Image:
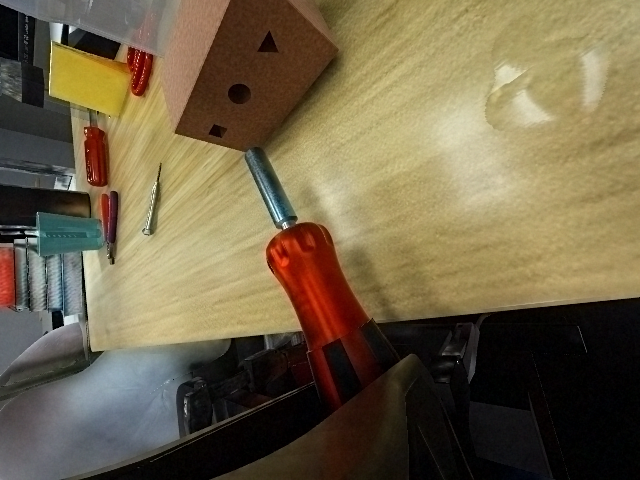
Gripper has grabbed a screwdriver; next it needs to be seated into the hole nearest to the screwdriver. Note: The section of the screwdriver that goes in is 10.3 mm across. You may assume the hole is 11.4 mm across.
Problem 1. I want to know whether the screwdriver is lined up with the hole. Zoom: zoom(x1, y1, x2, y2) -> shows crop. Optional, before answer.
zoom(170, 10, 360, 200)
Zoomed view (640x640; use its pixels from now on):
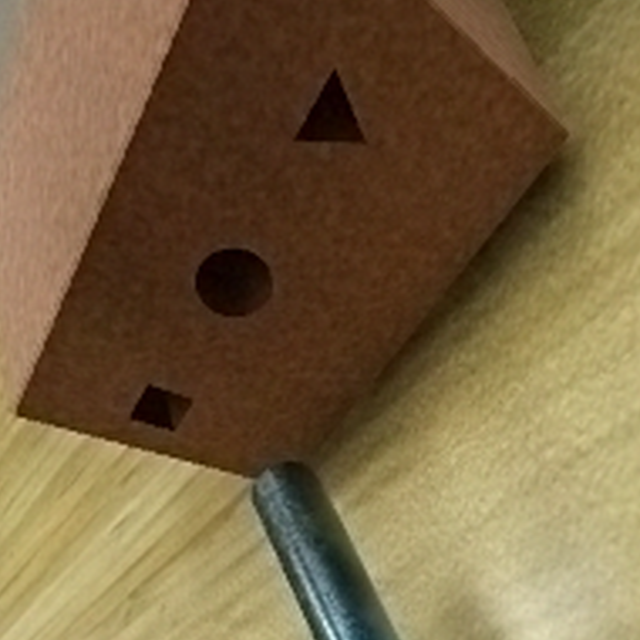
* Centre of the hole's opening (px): (234, 284)
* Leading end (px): (285, 487)
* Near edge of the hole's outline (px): (223, 249)
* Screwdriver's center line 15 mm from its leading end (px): (323, 567)
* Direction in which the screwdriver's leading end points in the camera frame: [-0.43, -0.85, 0.30]
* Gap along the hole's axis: 33.9 mm
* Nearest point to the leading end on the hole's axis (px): (297, 468)
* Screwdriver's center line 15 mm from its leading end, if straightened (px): (314, 575)
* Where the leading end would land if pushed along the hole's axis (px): (225, 306)
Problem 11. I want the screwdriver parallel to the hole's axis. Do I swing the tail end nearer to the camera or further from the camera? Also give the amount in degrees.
Further, 5°
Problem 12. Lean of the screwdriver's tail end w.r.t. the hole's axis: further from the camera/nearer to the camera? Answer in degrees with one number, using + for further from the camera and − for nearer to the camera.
-5
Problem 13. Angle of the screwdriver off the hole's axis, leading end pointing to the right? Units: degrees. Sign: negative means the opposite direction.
-6
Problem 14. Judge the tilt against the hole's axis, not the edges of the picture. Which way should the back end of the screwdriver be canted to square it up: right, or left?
It should be canted left.
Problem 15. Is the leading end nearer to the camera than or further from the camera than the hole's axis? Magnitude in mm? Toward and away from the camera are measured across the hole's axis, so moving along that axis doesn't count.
Further, 3.2 mm
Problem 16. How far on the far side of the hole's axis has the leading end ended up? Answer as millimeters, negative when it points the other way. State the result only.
3.2
